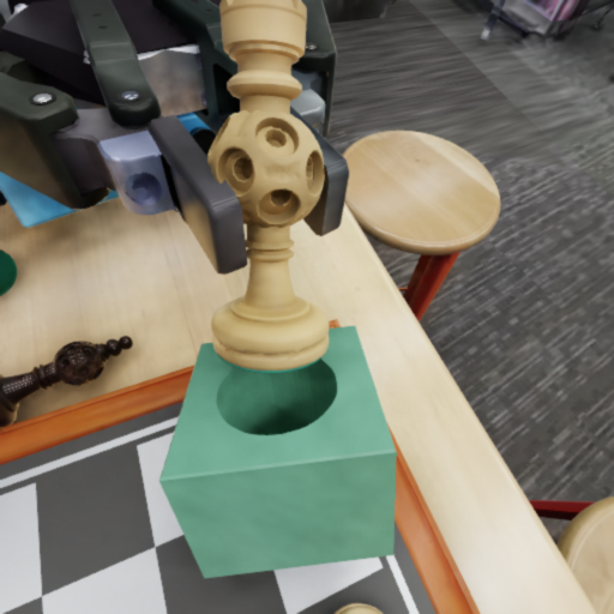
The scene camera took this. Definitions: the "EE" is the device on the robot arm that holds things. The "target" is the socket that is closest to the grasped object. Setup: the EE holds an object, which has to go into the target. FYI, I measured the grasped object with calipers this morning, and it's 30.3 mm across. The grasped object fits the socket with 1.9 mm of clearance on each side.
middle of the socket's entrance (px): [277, 387]
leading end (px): [272, 346]
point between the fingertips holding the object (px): [287, 225]
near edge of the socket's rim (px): [285, 433]
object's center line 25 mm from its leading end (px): [270, 253]
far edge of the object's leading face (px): [266, 323]
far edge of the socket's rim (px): [270, 352]
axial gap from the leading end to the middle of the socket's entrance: 13.9 mm
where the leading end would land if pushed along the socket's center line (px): [279, 385]
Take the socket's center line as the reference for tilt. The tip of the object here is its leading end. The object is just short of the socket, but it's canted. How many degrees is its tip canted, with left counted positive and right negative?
+8°
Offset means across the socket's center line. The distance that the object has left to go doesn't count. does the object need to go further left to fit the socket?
yes
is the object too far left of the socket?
no
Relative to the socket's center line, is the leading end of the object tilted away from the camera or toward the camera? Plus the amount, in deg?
8° toward
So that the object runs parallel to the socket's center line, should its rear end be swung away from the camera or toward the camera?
toward
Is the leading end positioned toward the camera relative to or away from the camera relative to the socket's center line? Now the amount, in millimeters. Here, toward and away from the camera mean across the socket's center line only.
0.6 mm away
